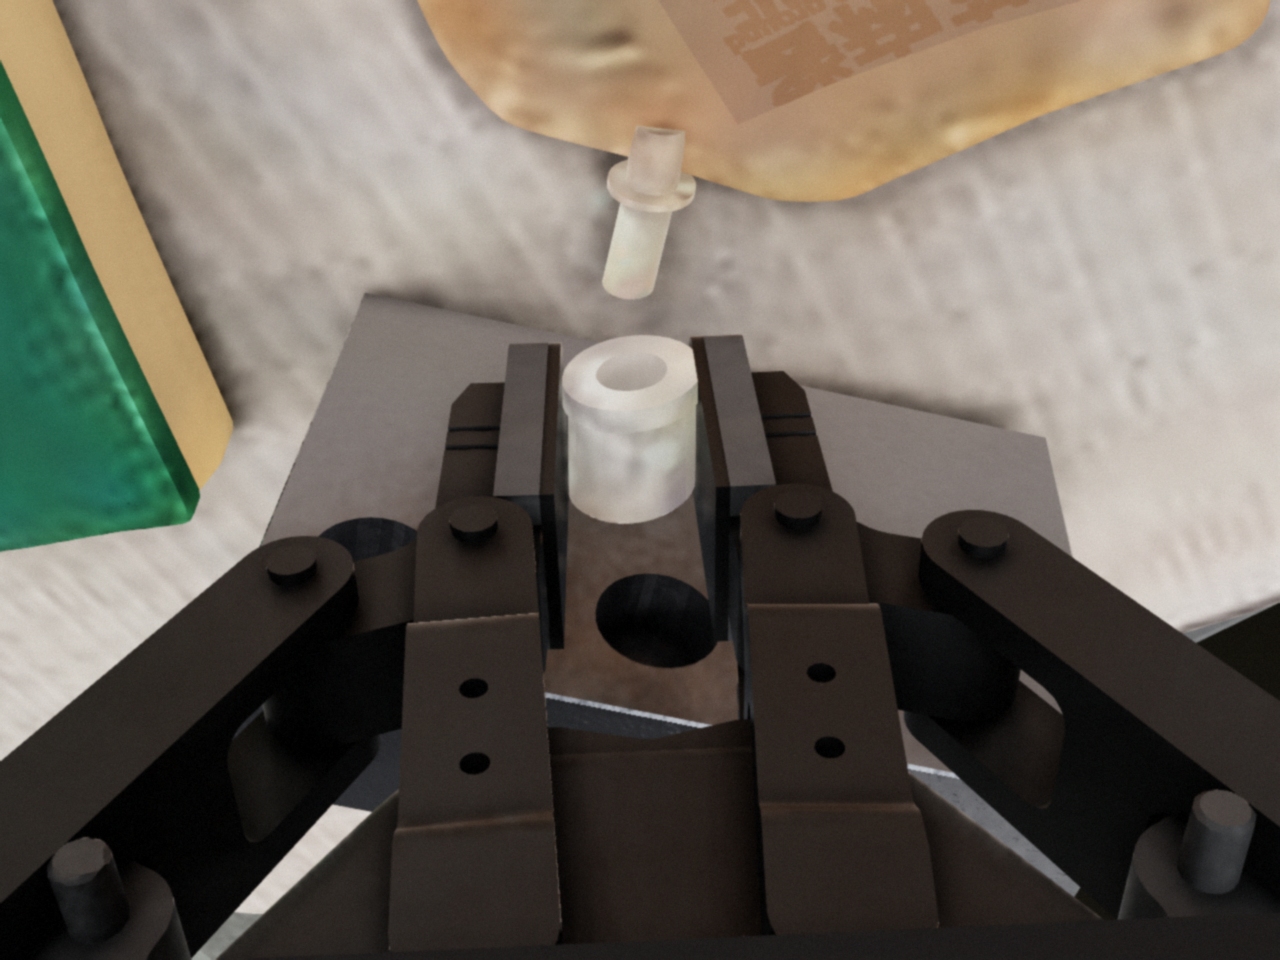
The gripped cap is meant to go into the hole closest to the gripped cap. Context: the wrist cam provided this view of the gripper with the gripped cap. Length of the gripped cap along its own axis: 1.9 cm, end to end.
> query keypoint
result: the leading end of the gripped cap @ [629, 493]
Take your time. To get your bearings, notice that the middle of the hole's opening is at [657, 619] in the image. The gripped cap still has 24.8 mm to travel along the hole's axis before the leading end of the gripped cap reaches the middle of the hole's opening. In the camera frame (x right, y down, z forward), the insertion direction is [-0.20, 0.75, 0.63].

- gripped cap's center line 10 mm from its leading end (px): [629, 428]
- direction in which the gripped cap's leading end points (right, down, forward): [-0.01, 0.83, 0.55]
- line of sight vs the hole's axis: 46°
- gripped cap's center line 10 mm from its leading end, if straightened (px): [644, 434]
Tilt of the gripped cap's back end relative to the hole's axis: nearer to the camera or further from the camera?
further
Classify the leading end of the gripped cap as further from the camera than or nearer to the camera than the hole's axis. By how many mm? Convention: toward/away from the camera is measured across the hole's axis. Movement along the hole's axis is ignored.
5 mm nearer
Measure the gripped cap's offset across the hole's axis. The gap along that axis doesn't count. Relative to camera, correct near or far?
Far
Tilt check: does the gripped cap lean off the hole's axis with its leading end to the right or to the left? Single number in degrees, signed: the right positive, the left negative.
12
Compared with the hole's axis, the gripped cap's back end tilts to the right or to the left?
left
